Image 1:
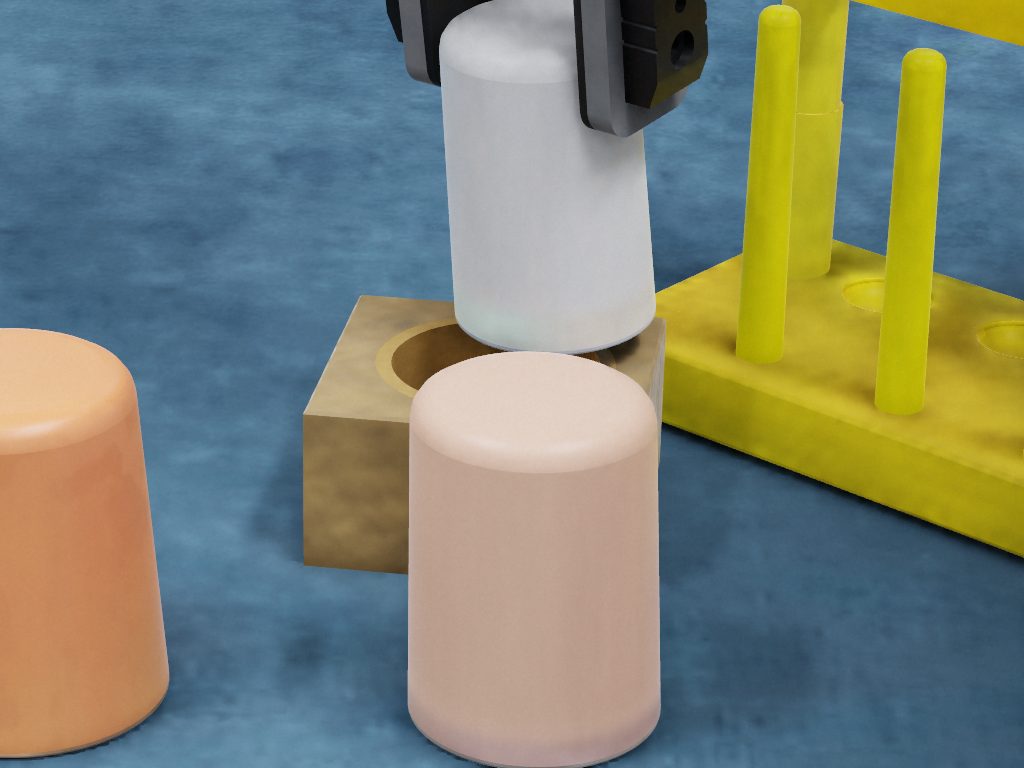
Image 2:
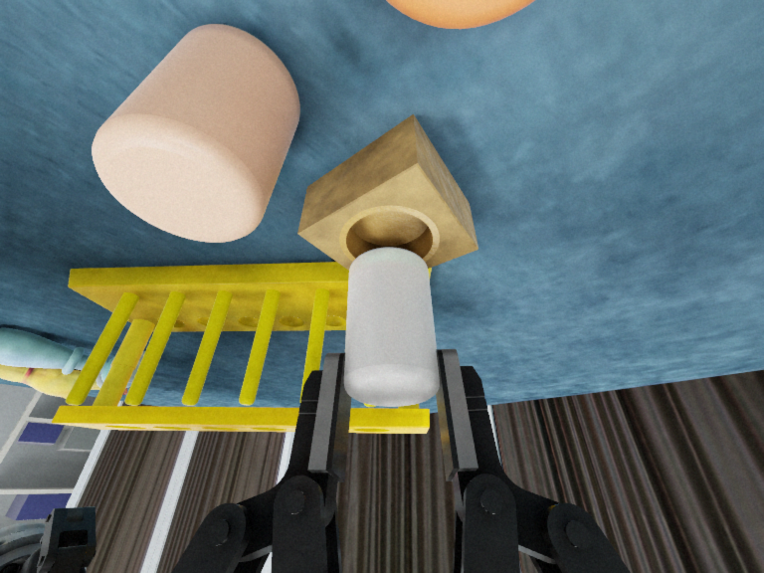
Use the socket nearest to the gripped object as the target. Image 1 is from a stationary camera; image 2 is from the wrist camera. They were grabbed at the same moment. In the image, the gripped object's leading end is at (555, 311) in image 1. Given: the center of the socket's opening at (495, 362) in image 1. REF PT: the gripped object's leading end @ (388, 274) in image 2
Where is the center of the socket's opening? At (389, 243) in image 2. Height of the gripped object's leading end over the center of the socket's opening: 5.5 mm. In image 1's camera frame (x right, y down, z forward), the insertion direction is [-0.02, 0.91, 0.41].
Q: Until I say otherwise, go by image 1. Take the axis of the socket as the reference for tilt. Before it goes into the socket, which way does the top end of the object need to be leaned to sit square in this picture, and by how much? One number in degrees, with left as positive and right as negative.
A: -3°
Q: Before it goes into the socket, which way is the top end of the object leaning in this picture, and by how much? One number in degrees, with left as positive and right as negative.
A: 3°
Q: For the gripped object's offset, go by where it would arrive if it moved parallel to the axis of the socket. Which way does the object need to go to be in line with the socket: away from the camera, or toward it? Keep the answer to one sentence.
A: It needs to go toward the camera.
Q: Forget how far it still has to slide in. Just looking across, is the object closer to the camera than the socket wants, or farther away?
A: farther away
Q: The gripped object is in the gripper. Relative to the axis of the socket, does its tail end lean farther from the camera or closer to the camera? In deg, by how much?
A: 3° closer
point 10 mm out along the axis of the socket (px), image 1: (497, 310)
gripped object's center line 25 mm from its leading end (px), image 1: (551, 183)
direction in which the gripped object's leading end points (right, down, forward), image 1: [0.03, 0.89, 0.46]
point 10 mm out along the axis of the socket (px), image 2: (389, 262)
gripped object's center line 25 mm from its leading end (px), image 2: (389, 321)
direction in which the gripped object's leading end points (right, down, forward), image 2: [0.01, -0.80, 0.60]
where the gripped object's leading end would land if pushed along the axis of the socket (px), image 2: (388, 264)
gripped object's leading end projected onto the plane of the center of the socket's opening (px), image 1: (554, 339)
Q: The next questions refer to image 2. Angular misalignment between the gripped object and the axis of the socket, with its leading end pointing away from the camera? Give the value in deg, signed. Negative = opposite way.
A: +4
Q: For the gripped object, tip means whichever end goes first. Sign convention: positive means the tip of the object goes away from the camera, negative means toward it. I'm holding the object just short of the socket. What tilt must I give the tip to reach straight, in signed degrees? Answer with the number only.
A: -4
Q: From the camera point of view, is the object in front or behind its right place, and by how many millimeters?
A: Behind, 15.0 mm
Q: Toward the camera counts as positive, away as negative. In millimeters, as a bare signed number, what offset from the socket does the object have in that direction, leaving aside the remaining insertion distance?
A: -15.0
